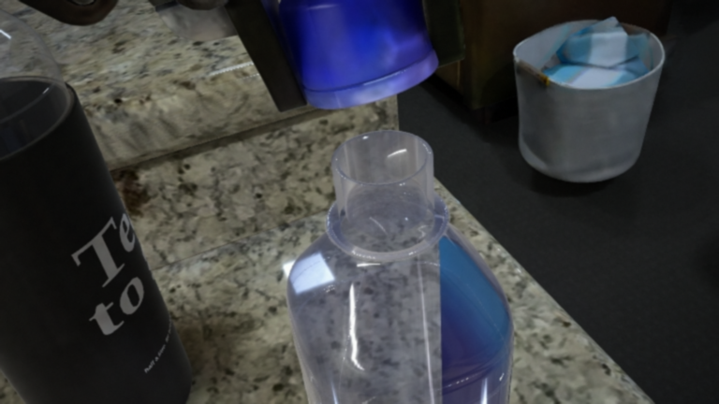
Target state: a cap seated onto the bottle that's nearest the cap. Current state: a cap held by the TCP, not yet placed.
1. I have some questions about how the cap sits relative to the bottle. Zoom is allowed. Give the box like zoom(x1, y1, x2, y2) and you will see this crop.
zoom(210, 0, 520, 310)
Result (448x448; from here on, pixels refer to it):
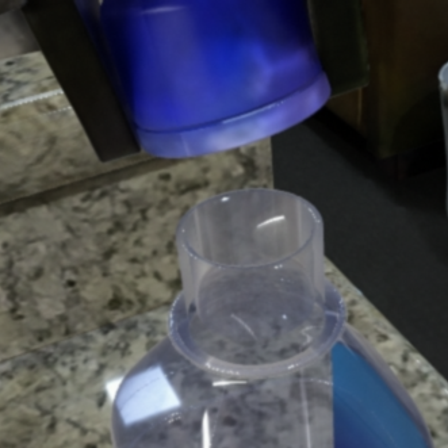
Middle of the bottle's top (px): (248, 227)
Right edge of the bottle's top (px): (323, 221)
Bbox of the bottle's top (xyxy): [175, 188, 323, 272]
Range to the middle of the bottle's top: 15.3 cm
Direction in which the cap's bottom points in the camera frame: [0.28, 0.85, 0.44]
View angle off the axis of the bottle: 56 degrees
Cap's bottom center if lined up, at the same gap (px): (239, 117)
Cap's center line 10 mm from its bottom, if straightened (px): (230, 57)
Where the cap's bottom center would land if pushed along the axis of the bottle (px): (245, 227)
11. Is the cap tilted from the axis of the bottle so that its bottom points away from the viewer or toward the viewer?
Toward
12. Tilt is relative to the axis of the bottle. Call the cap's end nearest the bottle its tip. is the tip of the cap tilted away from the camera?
no
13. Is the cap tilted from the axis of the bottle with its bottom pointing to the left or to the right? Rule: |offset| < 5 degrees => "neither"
Right
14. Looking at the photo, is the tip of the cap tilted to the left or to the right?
To the right.
